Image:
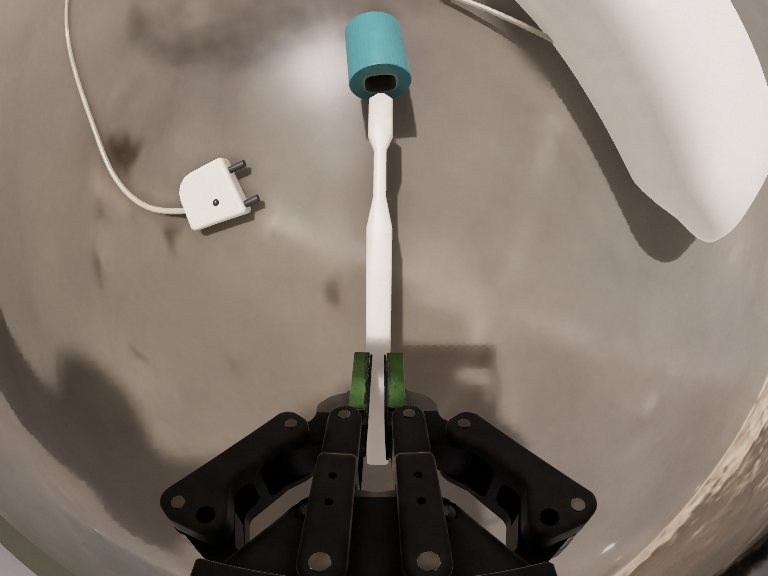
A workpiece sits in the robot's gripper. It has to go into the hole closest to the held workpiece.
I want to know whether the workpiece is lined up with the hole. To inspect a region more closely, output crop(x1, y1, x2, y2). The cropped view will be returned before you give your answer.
crop(300, 20, 440, 160)
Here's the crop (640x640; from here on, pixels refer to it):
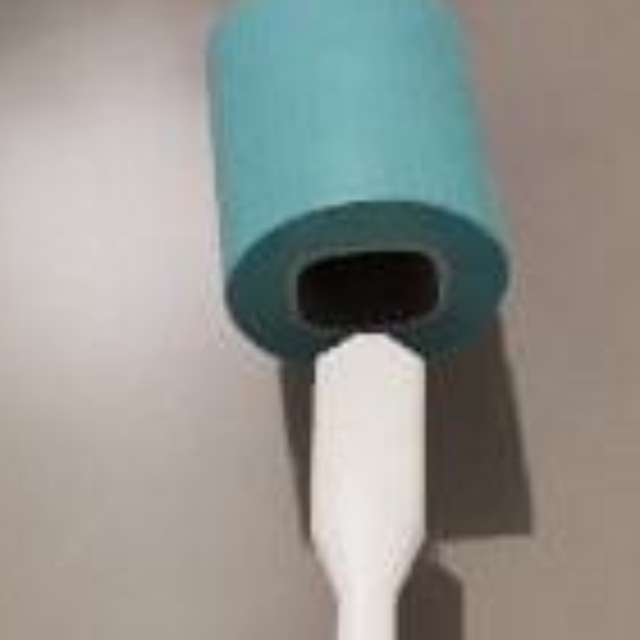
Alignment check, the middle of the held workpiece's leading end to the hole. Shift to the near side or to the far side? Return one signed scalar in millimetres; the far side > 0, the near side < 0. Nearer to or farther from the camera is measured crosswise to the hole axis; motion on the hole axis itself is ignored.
-7.1
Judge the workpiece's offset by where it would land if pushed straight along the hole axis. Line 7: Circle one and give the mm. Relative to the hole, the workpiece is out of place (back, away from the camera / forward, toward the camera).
Back, away from the camera, 7.1 mm
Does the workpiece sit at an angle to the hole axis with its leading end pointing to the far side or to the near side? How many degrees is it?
7° to the near side
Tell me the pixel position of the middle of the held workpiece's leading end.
[370, 341]
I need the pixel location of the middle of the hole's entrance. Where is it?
[368, 290]
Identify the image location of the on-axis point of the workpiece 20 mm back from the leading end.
[368, 497]
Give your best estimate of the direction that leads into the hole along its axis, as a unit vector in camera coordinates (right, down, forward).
[-0.11, -0.99, 0.08]
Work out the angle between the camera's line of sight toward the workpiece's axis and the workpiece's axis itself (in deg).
60
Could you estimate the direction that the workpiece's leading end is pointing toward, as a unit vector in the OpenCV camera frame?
[0.01, -1.00, -0.04]
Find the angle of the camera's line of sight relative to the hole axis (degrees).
51
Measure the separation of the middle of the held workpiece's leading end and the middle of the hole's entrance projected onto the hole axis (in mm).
2.0
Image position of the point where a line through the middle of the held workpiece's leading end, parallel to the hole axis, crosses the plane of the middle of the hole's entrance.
[368, 328]
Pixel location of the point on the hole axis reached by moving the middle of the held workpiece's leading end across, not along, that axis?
[369, 303]
